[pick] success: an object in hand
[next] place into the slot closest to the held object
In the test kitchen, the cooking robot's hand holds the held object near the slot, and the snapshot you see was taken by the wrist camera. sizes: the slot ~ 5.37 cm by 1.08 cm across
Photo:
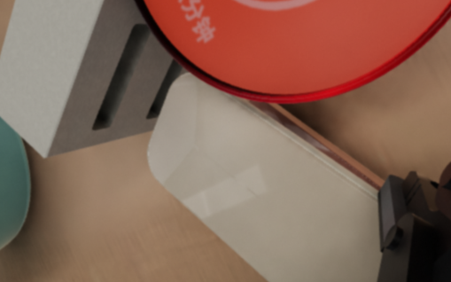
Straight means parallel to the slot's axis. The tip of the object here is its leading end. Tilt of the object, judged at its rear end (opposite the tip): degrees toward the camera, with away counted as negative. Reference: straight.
10°

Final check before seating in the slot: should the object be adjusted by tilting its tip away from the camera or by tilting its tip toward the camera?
It should be adjusted by tilting its tip 10° toward the camera.

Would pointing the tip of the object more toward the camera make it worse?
No
